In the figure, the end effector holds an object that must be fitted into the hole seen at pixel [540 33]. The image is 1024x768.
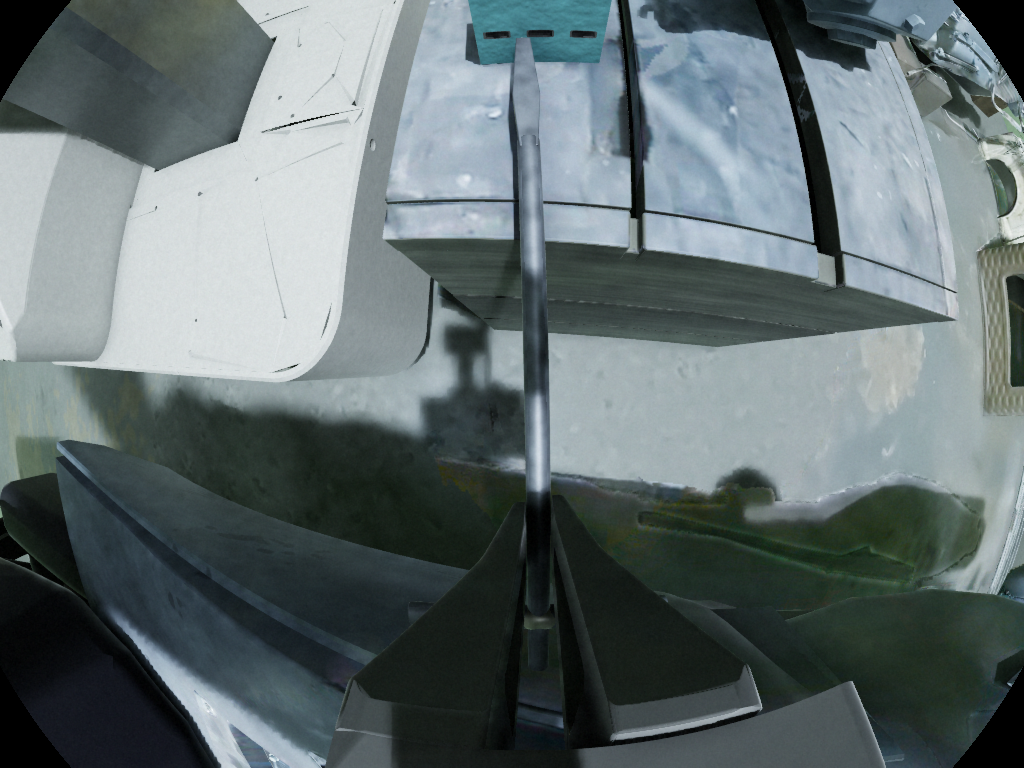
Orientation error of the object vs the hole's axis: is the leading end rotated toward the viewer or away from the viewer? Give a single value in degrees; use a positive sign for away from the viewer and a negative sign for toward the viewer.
0
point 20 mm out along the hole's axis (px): (543, 70)
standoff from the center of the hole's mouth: 0.7 mm
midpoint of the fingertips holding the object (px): (538, 514)
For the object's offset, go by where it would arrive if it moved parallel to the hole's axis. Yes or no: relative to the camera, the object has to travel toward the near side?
Yes
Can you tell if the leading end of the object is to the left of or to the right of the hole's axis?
left
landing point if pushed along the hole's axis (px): (522, 37)
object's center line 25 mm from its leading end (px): (525, 85)
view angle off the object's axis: 43°
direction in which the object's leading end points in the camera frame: [-0.02, -1.00, -0.03]
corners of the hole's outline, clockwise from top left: (528, 30), (552, 30), (551, 36), (528, 36)
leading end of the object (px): (523, 38)
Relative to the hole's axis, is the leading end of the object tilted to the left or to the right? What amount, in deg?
0°
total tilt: 1°
